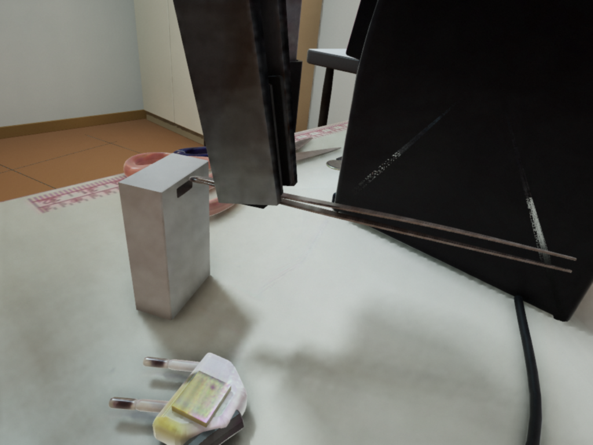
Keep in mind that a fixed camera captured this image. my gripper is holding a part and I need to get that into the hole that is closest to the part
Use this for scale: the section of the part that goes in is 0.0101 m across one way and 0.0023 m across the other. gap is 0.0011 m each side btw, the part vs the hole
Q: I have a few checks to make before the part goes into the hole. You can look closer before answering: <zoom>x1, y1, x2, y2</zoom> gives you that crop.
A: <zoom>140, 120, 240, 220</zoom>
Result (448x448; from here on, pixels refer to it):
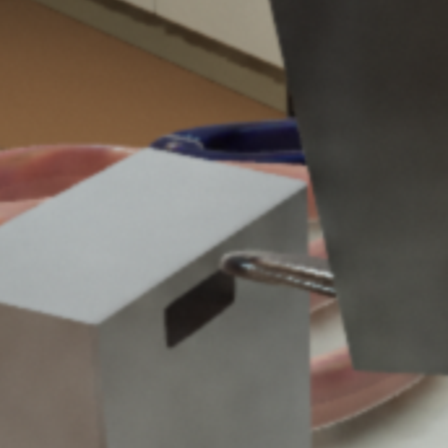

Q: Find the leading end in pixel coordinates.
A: [227, 256]

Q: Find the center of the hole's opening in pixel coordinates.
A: [201, 304]

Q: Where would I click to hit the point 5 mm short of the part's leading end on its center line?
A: [277, 268]

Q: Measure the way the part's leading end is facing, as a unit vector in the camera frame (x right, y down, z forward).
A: [-0.96, -0.23, 0.18]

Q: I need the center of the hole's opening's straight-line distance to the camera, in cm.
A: 16.6 cm

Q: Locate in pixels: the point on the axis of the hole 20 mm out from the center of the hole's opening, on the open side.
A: [399, 350]

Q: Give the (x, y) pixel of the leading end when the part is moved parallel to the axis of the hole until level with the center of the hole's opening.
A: [200, 250]

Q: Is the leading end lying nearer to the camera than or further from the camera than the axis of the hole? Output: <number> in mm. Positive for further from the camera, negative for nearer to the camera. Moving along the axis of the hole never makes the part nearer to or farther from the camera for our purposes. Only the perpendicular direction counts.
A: -2.3

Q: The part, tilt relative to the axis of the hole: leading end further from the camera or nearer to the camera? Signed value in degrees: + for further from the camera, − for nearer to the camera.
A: -1

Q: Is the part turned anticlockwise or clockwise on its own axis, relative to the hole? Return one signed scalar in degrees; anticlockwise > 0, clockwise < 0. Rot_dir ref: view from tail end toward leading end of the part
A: -19

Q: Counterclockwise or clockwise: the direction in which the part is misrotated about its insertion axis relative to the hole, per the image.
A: clockwise

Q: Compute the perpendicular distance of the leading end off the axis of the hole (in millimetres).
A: 5.4
